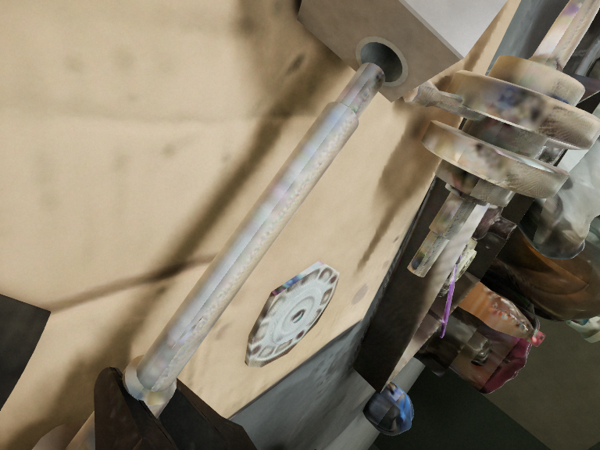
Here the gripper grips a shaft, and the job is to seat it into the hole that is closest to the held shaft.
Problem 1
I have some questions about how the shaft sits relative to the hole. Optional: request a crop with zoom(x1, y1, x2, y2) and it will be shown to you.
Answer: zoom(250, 0, 520, 270)
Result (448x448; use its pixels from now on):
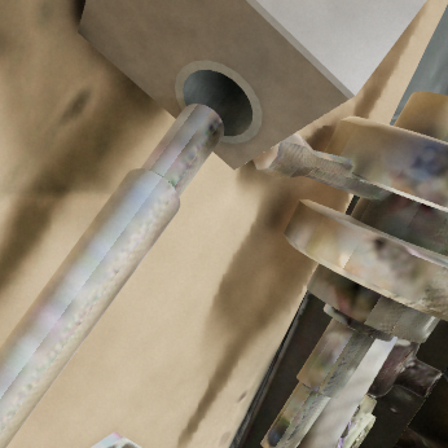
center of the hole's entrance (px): (216, 105)
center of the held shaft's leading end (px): (202, 123)
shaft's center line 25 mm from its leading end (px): (125, 230)
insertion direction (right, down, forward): [0.60, -0.80, 0.00]
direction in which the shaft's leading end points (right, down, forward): [0.58, -0.81, 0.02]
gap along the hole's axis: 1 mm
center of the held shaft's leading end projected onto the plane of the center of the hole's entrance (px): (205, 120)

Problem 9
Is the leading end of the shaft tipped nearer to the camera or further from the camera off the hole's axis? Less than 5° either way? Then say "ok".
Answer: ok

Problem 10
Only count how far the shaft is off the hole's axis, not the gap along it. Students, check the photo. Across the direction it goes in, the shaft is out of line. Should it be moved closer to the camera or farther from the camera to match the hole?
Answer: Closer

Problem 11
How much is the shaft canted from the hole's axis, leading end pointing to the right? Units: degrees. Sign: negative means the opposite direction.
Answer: -1
